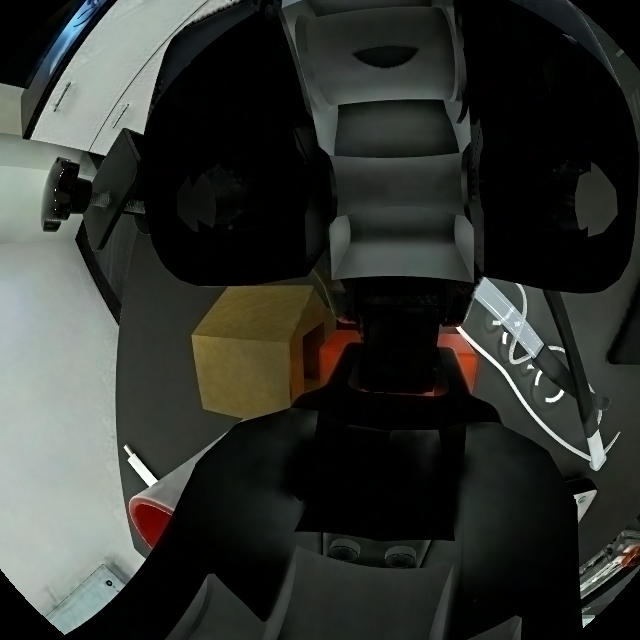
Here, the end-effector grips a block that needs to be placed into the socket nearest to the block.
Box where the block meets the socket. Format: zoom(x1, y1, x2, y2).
zoom(260, 280, 480, 500)
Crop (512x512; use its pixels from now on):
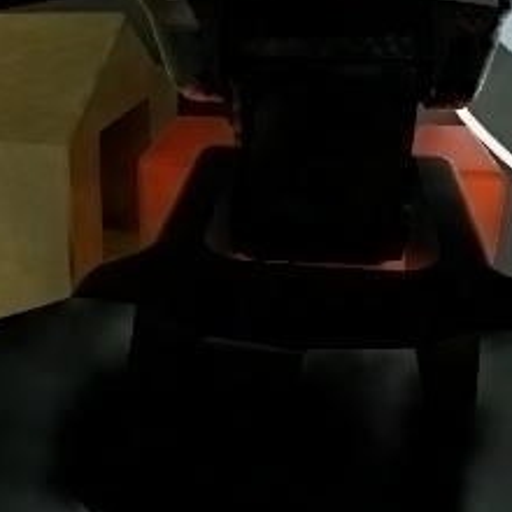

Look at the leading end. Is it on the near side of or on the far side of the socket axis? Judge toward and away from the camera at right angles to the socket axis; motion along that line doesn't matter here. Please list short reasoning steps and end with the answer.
Leading end at (159, 206), socket at (129, 189)
Gap along the axis ≈ 5.1 mm
Pushed straight in, it lands at (134, 204)
Its miss has a component of 6.4 px to the far side
Scale that way ≈ 1.46 px/mm
Offset = 6.4 / 1.46 = 4.4 mm
Final answer: far side

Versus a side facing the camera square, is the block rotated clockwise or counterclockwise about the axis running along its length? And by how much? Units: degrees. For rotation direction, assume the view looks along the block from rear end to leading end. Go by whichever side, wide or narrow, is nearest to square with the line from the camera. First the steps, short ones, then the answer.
Across its leading end, its midline runs from (157, 133) to (160, 273)
Square to the camera, that would run from (165, 131) to (153, 282)
So it's rolled about 23° counterclockwise
Final answer: 23° counterclockwise

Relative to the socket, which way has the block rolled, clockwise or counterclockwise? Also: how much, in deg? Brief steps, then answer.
Across its leading end, its midline runs from (157, 133) to (160, 273)
Matched to the socket, that would run from (158, 132) to (160, 274)
So it's rolled about 1° counterclockwise
Final answer: 1° counterclockwise
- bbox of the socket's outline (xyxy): [98, 95, 151, 298]
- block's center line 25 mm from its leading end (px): (289, 215)
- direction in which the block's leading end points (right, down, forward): [-0.96, -0.03, 0.28]
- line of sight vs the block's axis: 76°
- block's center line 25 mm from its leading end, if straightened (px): (289, 216)
